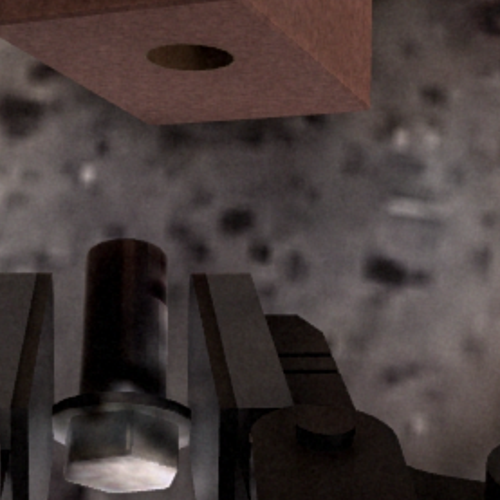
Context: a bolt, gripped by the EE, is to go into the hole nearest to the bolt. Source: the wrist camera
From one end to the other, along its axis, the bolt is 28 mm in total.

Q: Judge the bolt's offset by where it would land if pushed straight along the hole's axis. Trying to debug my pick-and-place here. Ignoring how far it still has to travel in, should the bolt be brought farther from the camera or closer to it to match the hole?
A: Farther
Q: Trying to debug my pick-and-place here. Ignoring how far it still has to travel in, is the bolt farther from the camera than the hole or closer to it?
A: Closer
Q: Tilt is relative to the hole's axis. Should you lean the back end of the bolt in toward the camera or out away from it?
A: away
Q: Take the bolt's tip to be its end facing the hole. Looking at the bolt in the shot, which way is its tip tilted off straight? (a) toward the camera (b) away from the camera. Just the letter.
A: b
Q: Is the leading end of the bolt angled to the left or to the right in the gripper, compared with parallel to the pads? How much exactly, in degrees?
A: right, 3°
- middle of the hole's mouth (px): [189, 57]
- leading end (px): [126, 256]
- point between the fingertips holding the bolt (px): [121, 378]
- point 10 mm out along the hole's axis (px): [185, 130]
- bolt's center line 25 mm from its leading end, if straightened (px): [111, 464]
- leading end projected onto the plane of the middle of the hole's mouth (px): [141, 49]
